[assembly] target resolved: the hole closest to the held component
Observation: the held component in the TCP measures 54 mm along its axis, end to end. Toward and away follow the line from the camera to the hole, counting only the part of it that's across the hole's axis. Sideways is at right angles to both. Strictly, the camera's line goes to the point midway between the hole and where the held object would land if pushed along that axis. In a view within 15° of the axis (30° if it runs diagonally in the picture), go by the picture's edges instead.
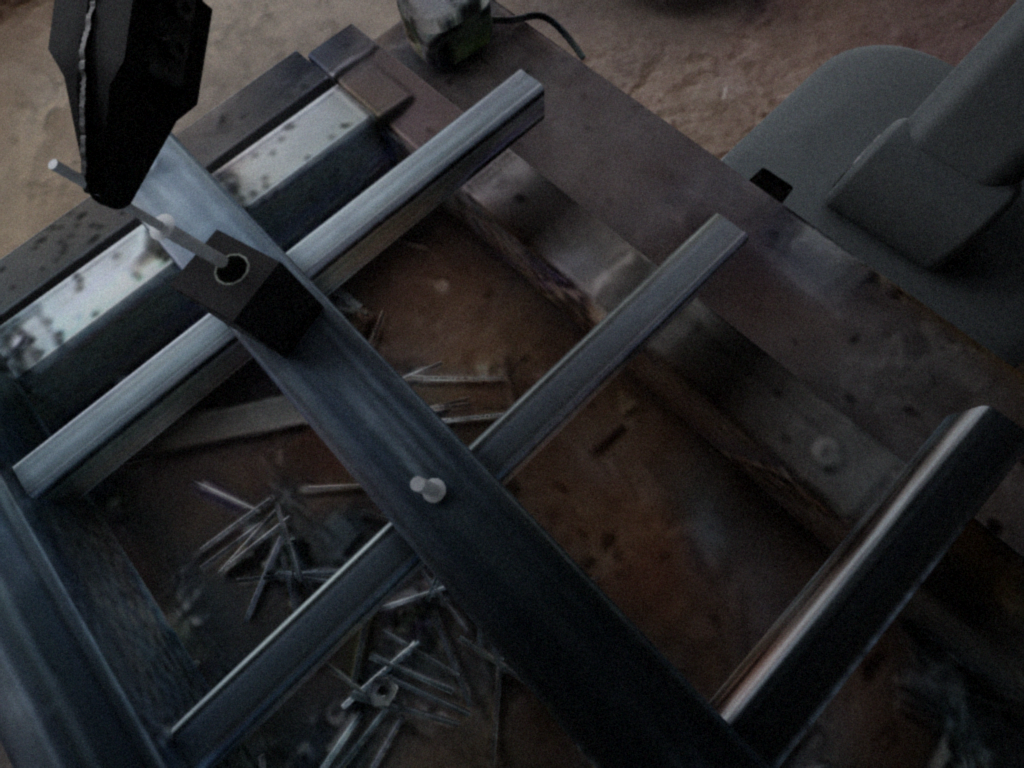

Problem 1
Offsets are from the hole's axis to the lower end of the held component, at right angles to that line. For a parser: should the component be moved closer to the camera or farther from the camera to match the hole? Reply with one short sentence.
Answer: It should be moved closer to the camera.
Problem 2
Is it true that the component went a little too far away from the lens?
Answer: Yes
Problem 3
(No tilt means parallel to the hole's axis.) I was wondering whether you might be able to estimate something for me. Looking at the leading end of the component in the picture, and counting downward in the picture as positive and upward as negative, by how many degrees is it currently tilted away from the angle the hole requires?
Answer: -9.1°
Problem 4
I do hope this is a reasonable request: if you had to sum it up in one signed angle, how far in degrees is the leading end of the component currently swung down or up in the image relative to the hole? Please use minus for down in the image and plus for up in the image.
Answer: +9.1°
